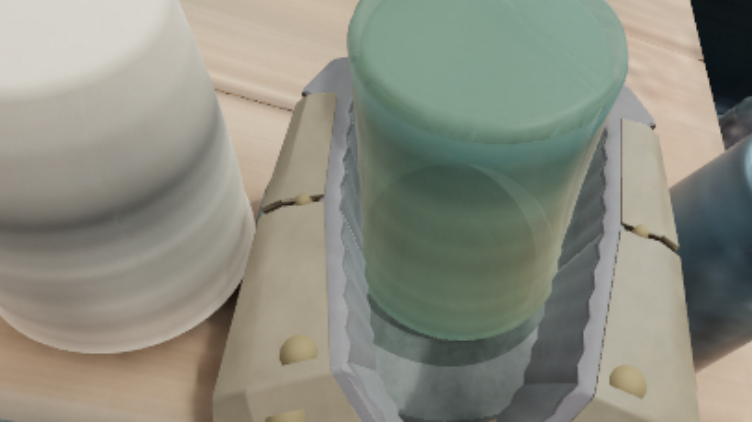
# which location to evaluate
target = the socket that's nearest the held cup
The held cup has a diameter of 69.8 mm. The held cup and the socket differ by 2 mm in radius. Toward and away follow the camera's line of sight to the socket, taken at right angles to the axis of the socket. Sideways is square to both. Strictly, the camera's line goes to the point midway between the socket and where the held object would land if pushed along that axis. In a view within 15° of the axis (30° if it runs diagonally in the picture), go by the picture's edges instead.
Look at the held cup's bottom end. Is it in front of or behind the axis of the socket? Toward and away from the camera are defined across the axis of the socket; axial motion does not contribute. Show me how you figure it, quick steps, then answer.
Lower end at (458,240), socket at (440,238)
Gap along the axis ≈ 9.5 mm
Pushed straight in, it lands at (450,252)
Its miss has a component of 6.9 px toward the viewer
Scale that way ≈ 2.4 px/mm
Offset = 6.9 / 2.4 = 2.9 mm
Answer: In front

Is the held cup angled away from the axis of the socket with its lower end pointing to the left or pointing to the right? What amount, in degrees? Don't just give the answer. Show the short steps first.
Lower end at (458,240)
50 mm back along its center line: (472,142)
If it were straight, that would be at (517,151)
The difference has a component of 42.9 px to the left
At about 3.93 px/mm, that's 42.9 / 3.93 = 10.9 mm
Its top leans asin(10.9 / 50) = 13° that way, so its lower end points to the right
Answer: Right, 13 deg

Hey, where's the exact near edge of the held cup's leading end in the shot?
(406,328)

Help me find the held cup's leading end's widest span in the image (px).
208 px

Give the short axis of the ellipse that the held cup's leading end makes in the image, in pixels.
181 px

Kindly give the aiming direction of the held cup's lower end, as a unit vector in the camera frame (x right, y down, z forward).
[-0.04, 0.53, 0.85]
